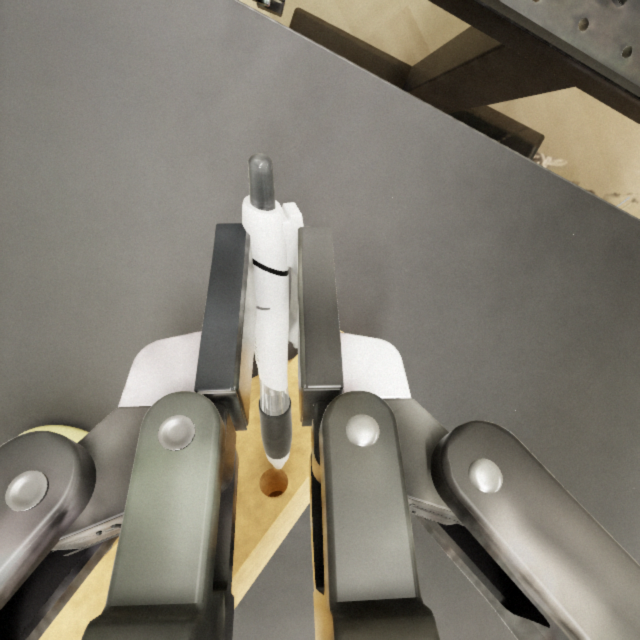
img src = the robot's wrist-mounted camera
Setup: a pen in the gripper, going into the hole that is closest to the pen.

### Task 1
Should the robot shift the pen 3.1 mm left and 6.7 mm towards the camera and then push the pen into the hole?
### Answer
Yes. It's already straight, so go ahead.
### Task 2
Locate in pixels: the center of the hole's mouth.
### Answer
x=273, y=482
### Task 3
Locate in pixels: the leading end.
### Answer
x=278, y=465
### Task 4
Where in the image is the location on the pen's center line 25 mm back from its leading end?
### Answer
x=277, y=439
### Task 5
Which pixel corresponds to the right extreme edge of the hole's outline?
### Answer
x=288, y=479
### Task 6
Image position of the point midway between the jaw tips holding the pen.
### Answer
x=276, y=254
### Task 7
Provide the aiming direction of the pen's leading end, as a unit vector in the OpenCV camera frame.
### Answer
[-0.05, 0.67, 0.74]
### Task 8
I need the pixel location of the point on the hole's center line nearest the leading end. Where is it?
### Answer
x=273, y=481
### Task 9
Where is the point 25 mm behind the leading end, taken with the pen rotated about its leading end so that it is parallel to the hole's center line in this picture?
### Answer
x=275, y=438
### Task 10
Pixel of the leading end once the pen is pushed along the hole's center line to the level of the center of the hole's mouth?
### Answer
x=278, y=465
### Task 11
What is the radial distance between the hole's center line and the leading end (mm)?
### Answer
7.3
